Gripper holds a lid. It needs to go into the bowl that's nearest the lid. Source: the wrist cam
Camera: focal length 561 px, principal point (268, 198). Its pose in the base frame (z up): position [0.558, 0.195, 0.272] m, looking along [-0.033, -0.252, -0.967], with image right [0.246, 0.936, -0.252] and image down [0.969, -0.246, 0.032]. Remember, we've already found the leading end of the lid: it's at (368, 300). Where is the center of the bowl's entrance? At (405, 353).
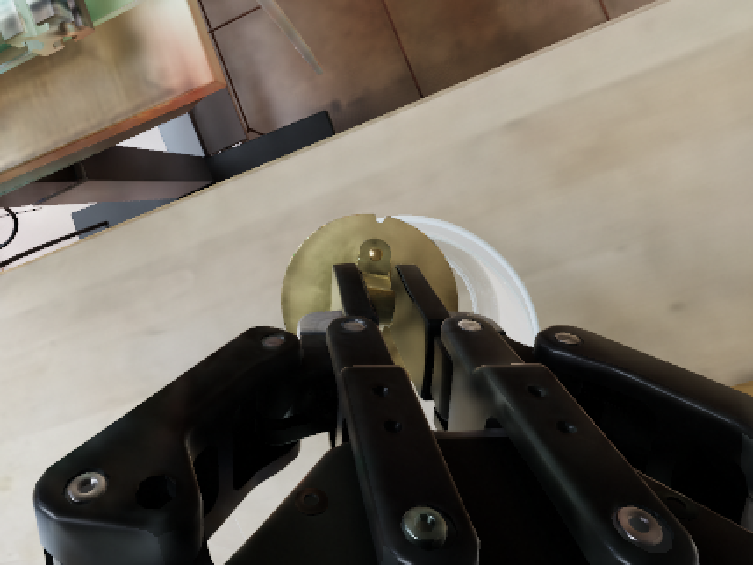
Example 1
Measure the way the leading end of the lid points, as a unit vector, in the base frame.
[0.09, -0.18, -0.98]
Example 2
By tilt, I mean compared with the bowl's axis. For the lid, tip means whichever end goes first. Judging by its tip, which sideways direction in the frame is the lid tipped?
Left
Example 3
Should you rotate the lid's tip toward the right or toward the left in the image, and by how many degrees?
Toward the right, 8.4°
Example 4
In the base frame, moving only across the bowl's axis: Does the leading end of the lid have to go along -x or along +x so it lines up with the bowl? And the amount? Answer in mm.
+x, 23 mm
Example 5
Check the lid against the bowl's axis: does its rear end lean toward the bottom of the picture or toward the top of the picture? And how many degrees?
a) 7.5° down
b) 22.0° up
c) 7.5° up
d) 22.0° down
c
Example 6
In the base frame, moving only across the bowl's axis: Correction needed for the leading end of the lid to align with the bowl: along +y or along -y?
+y
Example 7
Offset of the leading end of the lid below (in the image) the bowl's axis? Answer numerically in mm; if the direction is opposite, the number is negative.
-20
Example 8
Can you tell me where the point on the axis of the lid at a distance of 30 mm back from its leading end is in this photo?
(375, 308)
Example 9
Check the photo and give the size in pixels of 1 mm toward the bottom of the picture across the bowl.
2.8
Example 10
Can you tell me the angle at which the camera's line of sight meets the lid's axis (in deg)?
6.0°
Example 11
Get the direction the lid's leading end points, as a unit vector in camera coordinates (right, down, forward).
[0.10, 0.10, 0.99]
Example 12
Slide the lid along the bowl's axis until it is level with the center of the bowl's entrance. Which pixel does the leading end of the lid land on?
(370, 294)
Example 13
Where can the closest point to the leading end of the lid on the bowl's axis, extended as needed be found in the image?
(405, 361)
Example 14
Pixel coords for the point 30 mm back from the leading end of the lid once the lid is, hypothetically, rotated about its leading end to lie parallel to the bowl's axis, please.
(359, 321)
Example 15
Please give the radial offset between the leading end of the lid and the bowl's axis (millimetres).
24 mm
